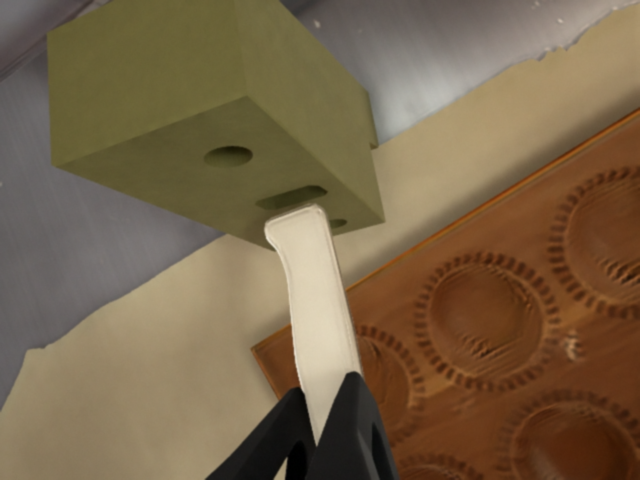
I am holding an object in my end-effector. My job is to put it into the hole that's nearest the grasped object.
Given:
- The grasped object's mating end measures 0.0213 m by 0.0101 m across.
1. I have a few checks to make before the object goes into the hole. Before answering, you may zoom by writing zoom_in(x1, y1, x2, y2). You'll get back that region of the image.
zoom_in(80, 130, 430, 480)
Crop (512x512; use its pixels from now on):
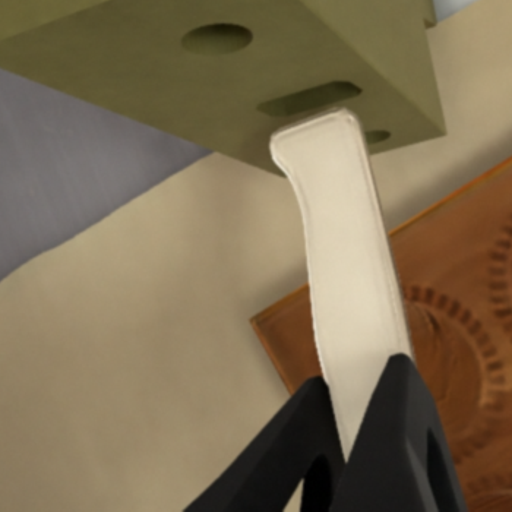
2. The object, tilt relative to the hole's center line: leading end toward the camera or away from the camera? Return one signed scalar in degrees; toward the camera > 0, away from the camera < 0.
-6.3
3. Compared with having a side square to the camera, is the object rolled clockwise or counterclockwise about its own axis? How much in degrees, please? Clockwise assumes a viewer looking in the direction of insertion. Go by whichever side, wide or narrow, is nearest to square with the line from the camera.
Counterclockwise, 20.9 degrees
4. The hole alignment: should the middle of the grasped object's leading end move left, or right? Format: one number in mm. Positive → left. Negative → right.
0.2
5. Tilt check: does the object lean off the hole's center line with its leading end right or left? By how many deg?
Left, 1.9 degrees
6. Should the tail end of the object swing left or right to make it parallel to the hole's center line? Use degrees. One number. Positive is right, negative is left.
-1.9
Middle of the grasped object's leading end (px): (313, 121)
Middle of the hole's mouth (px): (309, 99)
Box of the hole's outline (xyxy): [255, 81, 363, 116]
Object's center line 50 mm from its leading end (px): (356, 336)
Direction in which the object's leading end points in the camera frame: [-0.20, -0.91, 0.36]
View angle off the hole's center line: 69.9 degrees
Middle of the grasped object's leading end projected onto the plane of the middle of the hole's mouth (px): (309, 99)
